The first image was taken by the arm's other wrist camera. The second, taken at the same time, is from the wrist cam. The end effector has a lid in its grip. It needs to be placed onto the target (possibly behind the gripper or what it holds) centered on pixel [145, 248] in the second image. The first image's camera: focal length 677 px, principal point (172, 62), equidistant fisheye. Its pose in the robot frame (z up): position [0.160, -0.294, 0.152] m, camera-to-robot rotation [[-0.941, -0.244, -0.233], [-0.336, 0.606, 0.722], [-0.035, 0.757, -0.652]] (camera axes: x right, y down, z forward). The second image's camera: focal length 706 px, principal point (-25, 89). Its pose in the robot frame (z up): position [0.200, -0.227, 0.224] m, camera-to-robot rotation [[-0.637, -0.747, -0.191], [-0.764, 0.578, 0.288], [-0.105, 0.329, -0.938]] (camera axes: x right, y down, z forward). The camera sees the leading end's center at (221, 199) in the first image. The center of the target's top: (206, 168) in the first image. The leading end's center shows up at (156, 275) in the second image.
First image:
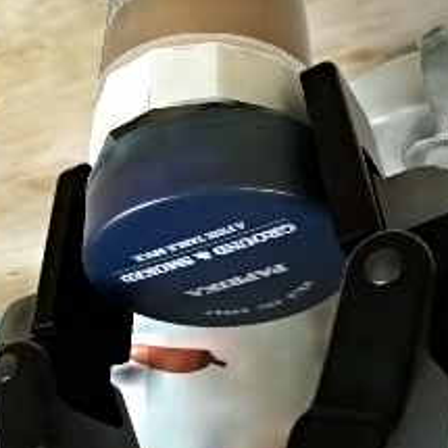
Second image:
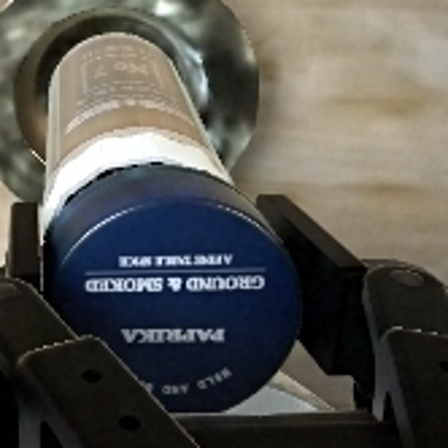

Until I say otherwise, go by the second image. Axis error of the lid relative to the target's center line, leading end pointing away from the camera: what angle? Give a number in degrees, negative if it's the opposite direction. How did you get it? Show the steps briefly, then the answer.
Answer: Leading end at (156, 275)
10 mm back along its center line: (166, 300)
If it were straight, that would be at (162, 303)
The difference has a component of 2.4 px closer to the camera
At about 4.16 px/mm, that's 2.4 / 4.16 = 0.6 mm
Its rear end leans asin(0.6 / 10) = 3° that way, so its leading end points farther from the camera
Answer: 3
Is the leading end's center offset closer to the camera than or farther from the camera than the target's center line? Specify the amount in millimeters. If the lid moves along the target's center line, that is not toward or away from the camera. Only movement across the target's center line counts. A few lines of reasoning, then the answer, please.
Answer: The second image: leading end at (156, 275), target at (145, 248)
The first image: leading end at (221, 199), target at (206, 168)
Let g be the gap along the axis, d the offset away from the second image's camera, and s the offset to the right in the second image
s ≈ 0.9 mm
In the second image it looks 6.0 mm out along the axis: 0.54 g + 0.84 d = 6.0
In the first image it looks 6.0 mm out along the axis: 0.85 g + 0.38 d - 0.37 s = 6.0
Solving: g = 6.0 mm, d = 3.3 mm
Answer: 3.3 mm farther
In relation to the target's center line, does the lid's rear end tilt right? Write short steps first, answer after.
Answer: Leading end at (156, 275)
10 mm back along its center line: (166, 300)
If it were straight, that would be at (162, 303)
The difference has a component of 4.4 px right
At about 4.99 px/mm, that's 4.4 / 4.99 = 0.9 mm
Its rear end leans asin(0.9 / 10) = 5° that way, so its leading end points left
Answer: yes
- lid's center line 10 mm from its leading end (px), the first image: (223, 243)
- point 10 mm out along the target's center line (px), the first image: (206, 213)
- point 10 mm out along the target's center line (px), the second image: (151, 273)
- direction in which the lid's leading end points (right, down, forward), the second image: [0.04, -0.26, 0.97]
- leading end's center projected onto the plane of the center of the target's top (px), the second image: (152, 260)
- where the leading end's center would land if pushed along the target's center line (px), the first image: (221, 173)
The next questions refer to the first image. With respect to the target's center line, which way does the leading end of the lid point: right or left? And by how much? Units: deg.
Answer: 1° left
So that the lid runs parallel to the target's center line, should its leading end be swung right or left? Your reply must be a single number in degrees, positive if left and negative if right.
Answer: -1
